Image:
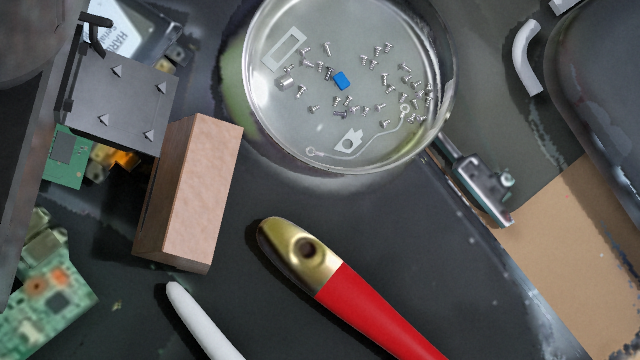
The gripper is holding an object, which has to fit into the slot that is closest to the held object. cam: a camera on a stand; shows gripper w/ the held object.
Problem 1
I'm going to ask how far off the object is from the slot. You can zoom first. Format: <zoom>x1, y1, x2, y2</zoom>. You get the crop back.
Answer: <zoom>0, 60, 220, 280</zoom>
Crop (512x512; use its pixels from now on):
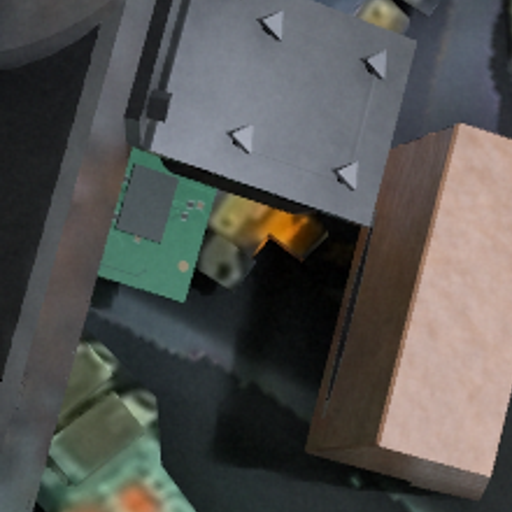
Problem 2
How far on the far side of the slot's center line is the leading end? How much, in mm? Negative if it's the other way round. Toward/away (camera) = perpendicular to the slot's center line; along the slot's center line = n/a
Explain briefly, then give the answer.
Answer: Leading end at (207, 218), slot at (349, 312)
Gap along the axis ≈ 26.8 mm
Pushed straight in, it lands at (354, 263)
Its miss has a component of 10.2 px away from the camera
Scale that way ≈ 1.63 px/mm
Offset = 10.2 / 1.63 = 6.3 mm
Answer: +6.3
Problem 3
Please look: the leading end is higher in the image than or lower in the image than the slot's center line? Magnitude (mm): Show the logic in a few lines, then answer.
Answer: Leading end at (207, 218), slot at (349, 312)
Gap along the axis ≈ 26.8 mm
Pushed straight in, it lands at (354, 263)
Its miss has a component of 48.8 px up in the image
Scale that way ≈ 5.81 px/mm
Offset = 48.8 / 5.81 = 8.4 mm
Answer: Higher, 8.4 mm
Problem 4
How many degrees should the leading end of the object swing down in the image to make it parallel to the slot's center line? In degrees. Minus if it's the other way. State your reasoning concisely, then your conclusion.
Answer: Leading end at (207, 218)
10 mm back along its center line: (152, 200)
If it were straight, that would be at (151, 201)
The difference has a component of 1.7 px up in the image
At about 5.95 px/mm, that's 1.7 / 5.95 = 0.3 mm
Its back end leans asin(0.3 / 10) = 2° that way, so its leading end points down in the image
Answer: -2
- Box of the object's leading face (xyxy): [182, 135, 232, 303]
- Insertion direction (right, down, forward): [0.87, 0.28, 0.40]
